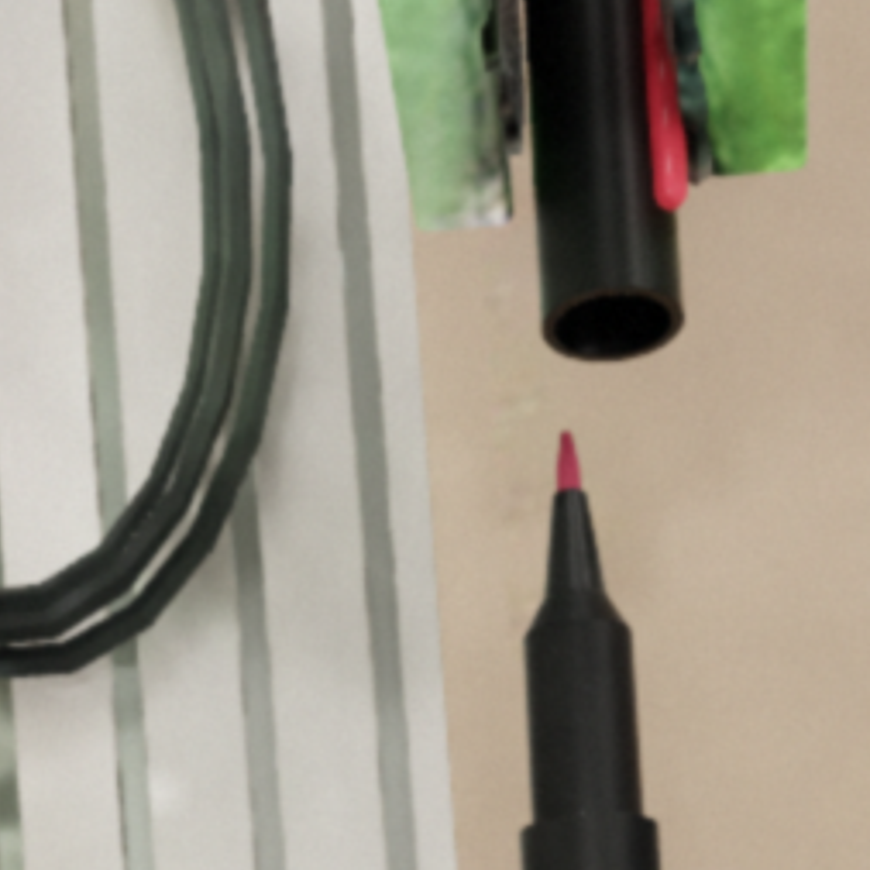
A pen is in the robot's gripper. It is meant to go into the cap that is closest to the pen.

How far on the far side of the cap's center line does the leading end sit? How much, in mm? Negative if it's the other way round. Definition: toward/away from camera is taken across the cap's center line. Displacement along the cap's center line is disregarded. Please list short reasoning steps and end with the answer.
Leading end at x=565, y=430, cap at x=612, y=326
Gap along the axis ≈ 5.8 mm
Pushed straight in, it lands at x=561, y=356
Its miss has a component of 25.4 px further from the camera
Scale that way ≈ 6.69 px/mm
Offset = 25.4 / 6.69 = 3.8 mm
Final answer: 3.8

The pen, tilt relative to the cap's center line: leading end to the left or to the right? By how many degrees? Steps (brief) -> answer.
Leading end at x=565, y=430
30 mm back along its center line: x=588, y=817
If it were straight, that would be at x=590, y=815
The difference has a component of 3.0 px to the left
At about 12.97 px/mm, that's 3.0 / 12.97 = 0.2 mm
Its back end leans asin(0.2 / 30) = 0° that way
Final answer: 0°

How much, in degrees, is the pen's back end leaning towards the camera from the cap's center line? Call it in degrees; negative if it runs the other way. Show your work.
If it were straight, the pen would be seen about 65° from end-on
It's seen about 66° from end-on
Its back end leans 66 - 65 = 1° further from the camera, so its leading end points nearer to the camera
Final answer: -1
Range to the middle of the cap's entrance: 16.9 cm
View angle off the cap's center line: 62°
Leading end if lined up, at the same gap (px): x=617, y=402
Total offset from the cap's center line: 5.6 mm
